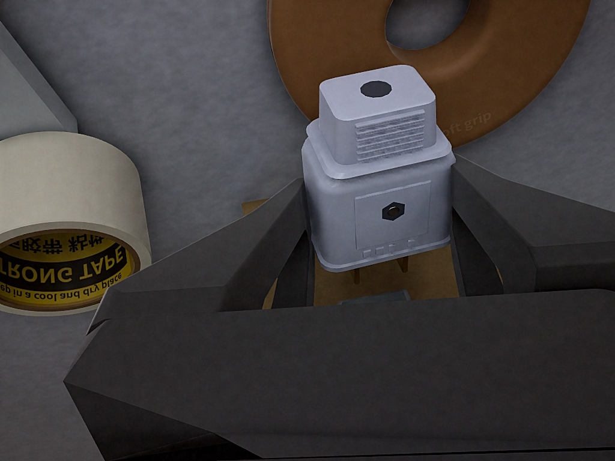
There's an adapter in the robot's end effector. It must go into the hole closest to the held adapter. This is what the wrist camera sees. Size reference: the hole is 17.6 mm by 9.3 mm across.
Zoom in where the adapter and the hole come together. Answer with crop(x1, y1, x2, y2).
crop(210, 100, 500, 390)
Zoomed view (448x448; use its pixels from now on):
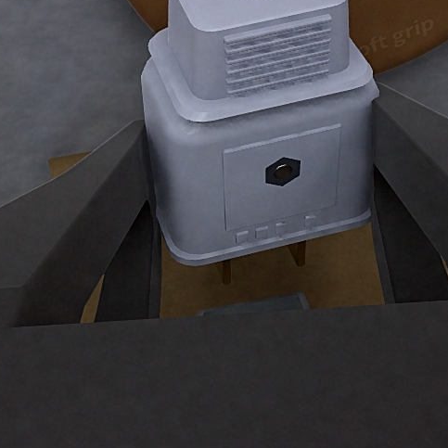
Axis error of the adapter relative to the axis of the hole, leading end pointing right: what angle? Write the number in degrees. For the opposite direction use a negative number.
1
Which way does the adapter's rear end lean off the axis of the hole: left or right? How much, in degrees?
left, 1°
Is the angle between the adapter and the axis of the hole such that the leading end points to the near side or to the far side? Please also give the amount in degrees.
far side, 1°
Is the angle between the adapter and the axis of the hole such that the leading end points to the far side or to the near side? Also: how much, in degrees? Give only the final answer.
far side, 1°
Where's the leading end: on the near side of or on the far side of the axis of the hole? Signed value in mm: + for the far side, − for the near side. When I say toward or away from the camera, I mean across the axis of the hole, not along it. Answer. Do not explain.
3.2
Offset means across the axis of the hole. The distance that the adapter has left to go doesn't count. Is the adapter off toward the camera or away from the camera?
away from the camera
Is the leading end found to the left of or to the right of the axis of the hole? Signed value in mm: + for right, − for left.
0.2
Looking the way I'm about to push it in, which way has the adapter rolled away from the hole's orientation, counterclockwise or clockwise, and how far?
Counterclockwise, 4°.
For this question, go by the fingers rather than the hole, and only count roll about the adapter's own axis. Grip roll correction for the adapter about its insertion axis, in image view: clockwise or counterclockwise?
clockwise
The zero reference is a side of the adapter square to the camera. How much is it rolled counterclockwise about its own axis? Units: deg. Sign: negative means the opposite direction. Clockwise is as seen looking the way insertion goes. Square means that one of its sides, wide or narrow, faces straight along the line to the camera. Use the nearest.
18
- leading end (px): (259, 263)
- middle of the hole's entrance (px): (257, 322)
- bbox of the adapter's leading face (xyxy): [212, 241, 306, 286]
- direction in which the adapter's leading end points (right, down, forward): [0.08, 0.72, 0.68]
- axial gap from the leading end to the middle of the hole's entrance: 11.6 mm
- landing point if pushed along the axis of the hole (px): (258, 309)
